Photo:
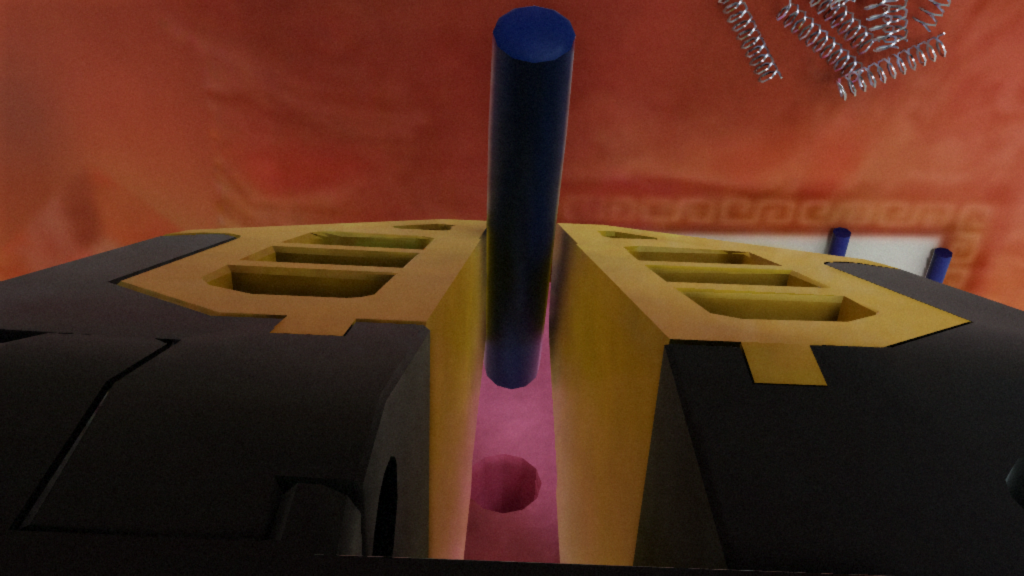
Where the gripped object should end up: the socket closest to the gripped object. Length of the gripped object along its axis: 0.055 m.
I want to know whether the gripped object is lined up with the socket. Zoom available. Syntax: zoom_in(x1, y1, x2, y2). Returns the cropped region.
zoom_in(330, 36, 870, 576)
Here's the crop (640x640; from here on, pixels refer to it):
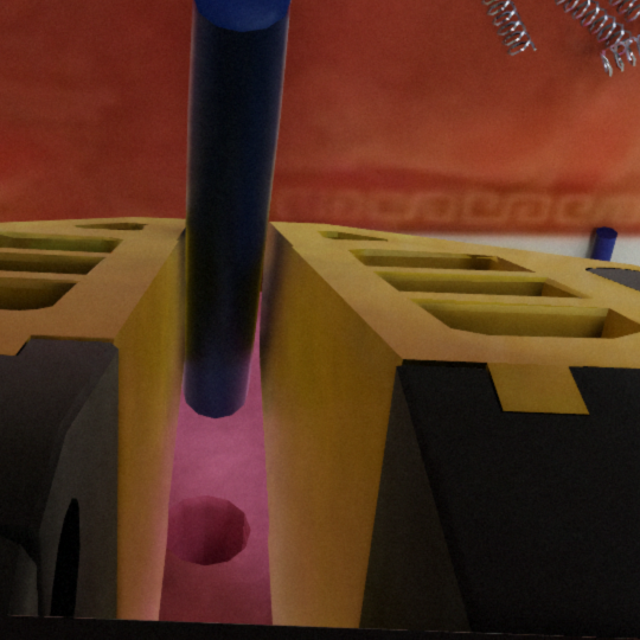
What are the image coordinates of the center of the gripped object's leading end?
[215, 391]
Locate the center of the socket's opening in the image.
[205, 529]
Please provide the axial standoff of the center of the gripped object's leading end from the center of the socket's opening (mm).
22.5 mm
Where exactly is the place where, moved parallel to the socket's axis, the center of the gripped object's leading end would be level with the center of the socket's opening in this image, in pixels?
[209, 531]
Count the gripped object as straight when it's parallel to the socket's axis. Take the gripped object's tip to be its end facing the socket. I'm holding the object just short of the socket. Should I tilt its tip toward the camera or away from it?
Toward the camera.
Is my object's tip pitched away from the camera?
Yes.
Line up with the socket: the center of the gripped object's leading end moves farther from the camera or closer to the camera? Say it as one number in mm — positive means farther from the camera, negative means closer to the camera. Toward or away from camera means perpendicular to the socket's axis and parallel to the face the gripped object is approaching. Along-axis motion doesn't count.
0.3
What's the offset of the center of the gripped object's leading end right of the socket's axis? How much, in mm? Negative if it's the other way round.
0.5
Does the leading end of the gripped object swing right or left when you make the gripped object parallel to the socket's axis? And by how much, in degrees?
Right, 0.7°
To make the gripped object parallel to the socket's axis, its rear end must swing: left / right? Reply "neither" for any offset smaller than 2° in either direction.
neither
